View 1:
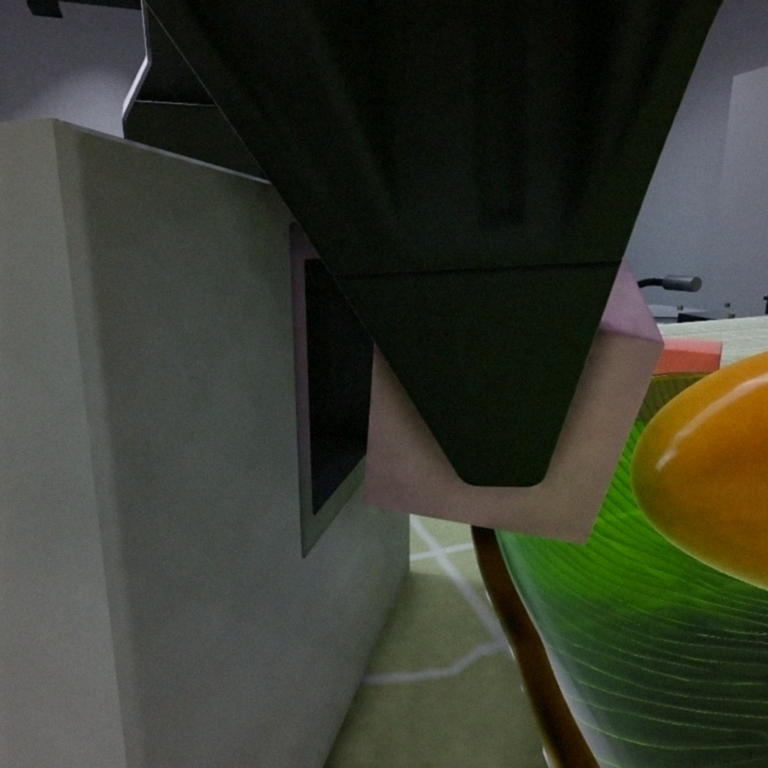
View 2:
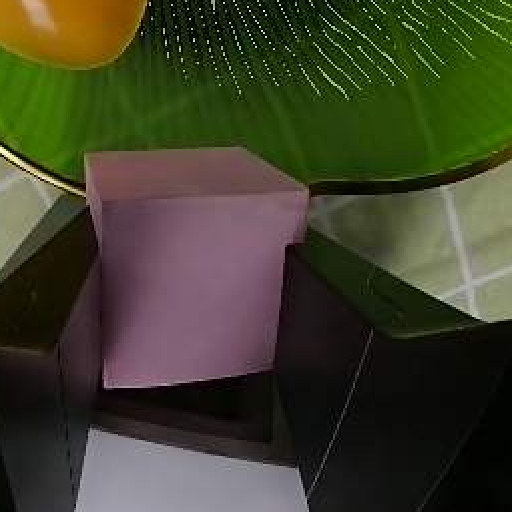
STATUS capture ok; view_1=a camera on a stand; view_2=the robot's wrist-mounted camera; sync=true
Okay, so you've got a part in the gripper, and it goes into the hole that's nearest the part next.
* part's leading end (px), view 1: (384, 353)
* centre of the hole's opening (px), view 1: (349, 370)
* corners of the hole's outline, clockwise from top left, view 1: (303, 256), (377, 258), (379, 443), (312, 516)
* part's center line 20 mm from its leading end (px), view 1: (511, 373)
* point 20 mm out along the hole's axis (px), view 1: (472, 375)
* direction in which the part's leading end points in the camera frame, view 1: [-0.98, -0.15, 0.10]
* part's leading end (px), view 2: (179, 333)
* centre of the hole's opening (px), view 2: (175, 346)
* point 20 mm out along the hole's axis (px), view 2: (189, 267)
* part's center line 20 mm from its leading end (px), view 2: (182, 240)
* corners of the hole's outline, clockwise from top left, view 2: (116, 284), (258, 311), (250, 424), (69, 386)
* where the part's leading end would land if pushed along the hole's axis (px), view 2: (175, 356)
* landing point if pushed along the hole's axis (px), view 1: (348, 352)
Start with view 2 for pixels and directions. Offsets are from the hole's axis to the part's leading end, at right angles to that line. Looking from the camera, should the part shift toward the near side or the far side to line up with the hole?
Far side
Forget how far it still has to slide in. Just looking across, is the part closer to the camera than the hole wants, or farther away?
closer
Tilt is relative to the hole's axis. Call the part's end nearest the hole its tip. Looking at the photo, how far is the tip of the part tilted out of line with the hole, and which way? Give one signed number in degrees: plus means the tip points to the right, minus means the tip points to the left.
7°
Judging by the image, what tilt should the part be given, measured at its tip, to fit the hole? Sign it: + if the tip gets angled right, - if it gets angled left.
-7°
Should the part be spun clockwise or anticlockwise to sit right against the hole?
clockwise
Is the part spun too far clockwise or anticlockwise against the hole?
anticlockwise
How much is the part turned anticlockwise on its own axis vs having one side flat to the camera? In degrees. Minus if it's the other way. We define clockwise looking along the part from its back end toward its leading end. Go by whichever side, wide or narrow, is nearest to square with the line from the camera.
13
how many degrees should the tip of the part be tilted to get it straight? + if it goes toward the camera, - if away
-8°
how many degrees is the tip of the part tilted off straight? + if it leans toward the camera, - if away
+8°
